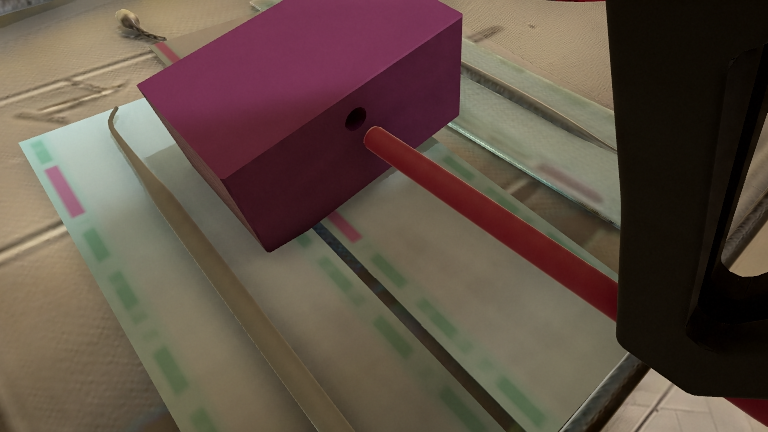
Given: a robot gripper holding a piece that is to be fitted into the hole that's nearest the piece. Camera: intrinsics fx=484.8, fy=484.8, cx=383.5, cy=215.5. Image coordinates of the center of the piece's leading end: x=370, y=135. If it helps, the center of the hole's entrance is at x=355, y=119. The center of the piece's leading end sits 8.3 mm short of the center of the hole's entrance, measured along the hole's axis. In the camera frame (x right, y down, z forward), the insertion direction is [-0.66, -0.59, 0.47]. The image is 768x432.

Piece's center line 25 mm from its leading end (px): x=461, y=196
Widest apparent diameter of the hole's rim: 27 px
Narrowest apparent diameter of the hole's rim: 17 px
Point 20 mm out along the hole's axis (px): x=414, y=165
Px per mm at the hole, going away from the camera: 2.6
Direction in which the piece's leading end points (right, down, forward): [-0.75, -0.56, 0.37]
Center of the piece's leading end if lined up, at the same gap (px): x=378, y=137
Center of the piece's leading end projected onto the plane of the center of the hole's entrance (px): x=347, y=117
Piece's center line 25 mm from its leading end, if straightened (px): x=451, y=200
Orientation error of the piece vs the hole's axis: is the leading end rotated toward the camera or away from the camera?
Toward
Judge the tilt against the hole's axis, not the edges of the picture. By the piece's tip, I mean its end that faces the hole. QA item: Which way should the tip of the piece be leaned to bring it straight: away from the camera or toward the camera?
The tip should be leaned 7° away from the camera.
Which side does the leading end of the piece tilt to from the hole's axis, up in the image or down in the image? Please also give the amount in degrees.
4 deg down
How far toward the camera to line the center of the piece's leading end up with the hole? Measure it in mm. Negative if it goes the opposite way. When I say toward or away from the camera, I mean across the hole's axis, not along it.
-3.0
